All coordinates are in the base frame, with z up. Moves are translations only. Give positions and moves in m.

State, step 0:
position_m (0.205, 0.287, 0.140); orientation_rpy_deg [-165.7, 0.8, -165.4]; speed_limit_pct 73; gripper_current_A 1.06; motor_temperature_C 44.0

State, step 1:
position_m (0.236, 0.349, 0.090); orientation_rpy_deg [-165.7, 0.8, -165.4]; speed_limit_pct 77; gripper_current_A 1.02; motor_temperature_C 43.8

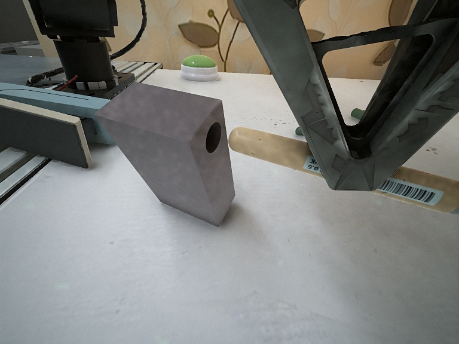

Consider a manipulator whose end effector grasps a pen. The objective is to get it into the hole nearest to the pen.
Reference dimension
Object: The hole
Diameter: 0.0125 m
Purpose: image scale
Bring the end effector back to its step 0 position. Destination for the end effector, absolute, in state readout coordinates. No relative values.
(0.205, 0.287, 0.140)
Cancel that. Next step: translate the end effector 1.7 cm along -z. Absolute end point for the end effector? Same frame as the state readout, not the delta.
(0.236, 0.349, 0.073)
